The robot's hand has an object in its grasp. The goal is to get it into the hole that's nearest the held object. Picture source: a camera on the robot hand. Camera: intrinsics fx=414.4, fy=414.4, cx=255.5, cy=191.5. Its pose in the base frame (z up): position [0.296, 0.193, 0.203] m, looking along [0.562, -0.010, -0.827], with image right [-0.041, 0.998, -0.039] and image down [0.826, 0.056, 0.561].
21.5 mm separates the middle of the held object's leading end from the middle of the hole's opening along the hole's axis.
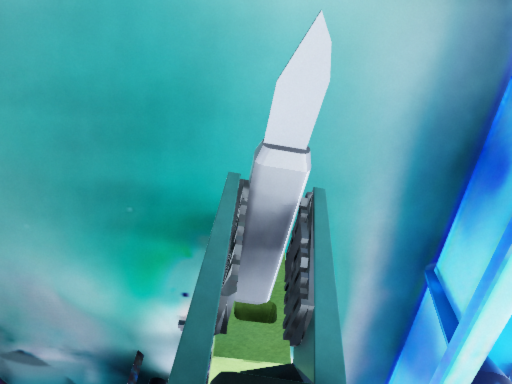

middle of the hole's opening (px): (255, 310)
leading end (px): (247, 295)
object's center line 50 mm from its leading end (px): (270, 208)
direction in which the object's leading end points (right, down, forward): [-0.17, 0.75, 0.63]
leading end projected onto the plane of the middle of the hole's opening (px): (240, 327)
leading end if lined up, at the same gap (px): (262, 278)
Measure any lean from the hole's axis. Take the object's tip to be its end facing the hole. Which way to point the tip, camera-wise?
Toward the camera.
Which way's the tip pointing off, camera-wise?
Away from the camera.
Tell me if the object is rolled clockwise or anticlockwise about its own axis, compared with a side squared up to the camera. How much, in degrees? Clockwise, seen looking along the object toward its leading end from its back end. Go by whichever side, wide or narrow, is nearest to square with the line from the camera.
anticlockwise, 9.0°
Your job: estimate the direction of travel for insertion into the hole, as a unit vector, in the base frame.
[0.99, -0.11, 0.00]
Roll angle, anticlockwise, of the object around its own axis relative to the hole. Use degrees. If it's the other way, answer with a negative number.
-0.2
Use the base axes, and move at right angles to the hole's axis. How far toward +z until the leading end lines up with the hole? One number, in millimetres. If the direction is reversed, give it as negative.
-11
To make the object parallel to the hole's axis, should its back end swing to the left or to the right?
left
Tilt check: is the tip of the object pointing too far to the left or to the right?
left
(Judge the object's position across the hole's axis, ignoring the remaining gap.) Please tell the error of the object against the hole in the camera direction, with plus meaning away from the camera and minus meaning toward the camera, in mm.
-11 mm
